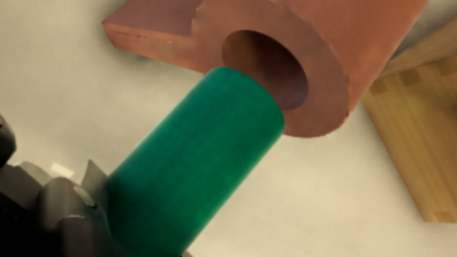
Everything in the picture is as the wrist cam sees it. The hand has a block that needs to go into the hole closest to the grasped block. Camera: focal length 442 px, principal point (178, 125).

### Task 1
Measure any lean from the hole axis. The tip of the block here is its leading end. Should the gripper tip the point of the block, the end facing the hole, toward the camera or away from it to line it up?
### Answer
Away from it
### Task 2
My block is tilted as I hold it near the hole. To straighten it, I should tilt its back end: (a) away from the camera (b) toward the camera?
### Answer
b
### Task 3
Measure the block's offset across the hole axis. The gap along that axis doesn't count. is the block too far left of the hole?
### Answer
no
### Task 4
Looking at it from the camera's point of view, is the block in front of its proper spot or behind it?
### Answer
front
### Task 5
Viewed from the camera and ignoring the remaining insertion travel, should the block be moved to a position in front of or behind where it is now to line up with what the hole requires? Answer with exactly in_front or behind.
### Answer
behind
